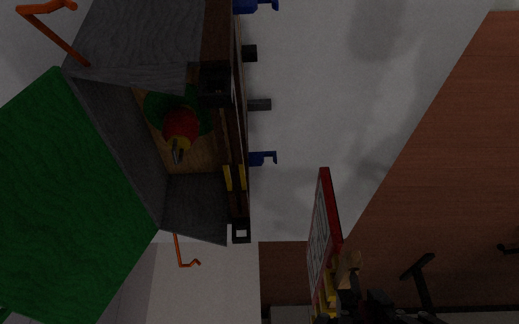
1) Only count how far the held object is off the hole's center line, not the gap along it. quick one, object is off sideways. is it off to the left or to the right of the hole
to the left
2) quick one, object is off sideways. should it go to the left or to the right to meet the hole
to the right
